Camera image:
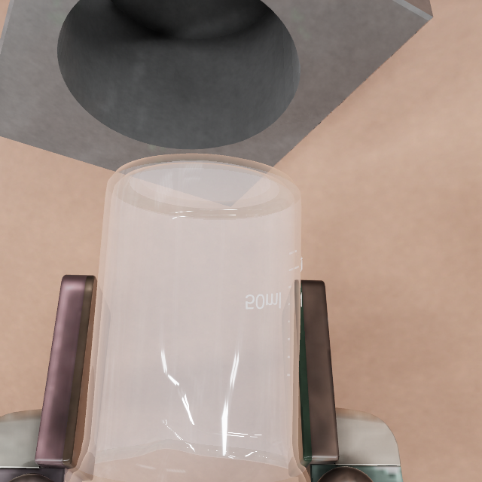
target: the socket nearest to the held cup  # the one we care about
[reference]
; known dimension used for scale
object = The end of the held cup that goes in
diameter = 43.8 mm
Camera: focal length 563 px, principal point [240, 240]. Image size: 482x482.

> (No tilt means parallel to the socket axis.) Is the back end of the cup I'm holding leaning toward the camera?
No.
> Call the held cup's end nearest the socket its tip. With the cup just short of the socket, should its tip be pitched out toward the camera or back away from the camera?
Back away from the camera
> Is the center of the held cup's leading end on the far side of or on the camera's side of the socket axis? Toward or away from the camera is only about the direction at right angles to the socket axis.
far side
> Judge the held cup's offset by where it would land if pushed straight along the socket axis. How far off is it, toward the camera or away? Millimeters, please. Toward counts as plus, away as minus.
-20.4 mm
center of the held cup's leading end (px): [205, 181]
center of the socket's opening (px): [180, 76]
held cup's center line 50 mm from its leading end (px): [193, 410]
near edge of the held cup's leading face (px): [210, 148]
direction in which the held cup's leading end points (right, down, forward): [0.04, -0.98, 0.20]
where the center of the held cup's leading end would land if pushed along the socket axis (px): [207, 141]
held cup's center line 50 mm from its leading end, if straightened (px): [195, 405]
